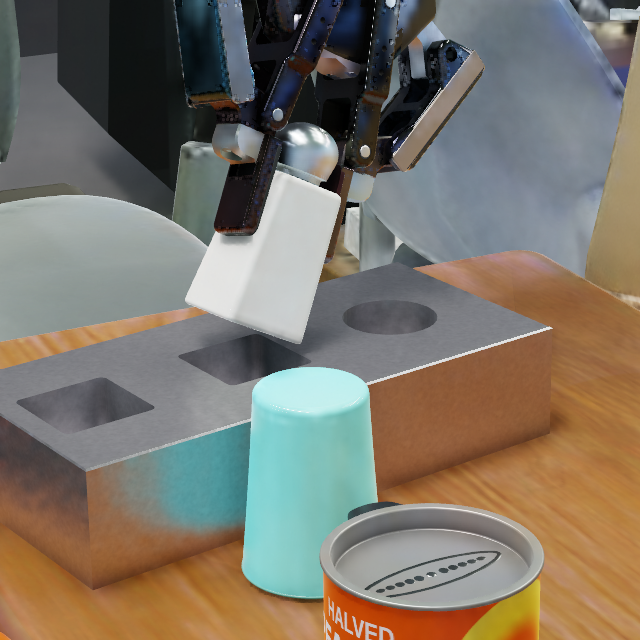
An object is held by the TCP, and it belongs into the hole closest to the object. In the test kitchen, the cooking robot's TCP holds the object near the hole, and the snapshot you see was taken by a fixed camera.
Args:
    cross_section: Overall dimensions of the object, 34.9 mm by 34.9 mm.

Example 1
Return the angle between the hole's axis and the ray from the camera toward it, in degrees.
68°

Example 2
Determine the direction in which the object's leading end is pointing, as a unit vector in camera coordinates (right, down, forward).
[-0.34, 0.94, 0.01]

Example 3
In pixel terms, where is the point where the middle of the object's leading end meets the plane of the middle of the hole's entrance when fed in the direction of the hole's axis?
(242, 350)

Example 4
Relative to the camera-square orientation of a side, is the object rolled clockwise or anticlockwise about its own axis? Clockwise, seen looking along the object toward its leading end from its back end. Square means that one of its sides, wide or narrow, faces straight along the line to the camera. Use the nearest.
Anticlockwise

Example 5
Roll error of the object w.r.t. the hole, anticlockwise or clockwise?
Clockwise

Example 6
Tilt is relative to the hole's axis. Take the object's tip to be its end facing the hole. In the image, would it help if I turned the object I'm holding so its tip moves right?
Yes

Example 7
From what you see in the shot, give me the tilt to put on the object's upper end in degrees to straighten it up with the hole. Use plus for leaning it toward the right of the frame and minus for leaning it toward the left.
-22°

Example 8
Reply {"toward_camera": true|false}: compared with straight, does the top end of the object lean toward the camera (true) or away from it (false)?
{"toward_camera": false}

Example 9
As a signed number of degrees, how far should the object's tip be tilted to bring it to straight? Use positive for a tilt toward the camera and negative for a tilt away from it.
-20°

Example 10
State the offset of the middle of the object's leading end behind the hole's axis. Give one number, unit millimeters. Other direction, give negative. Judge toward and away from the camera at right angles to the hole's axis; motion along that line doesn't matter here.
8.2
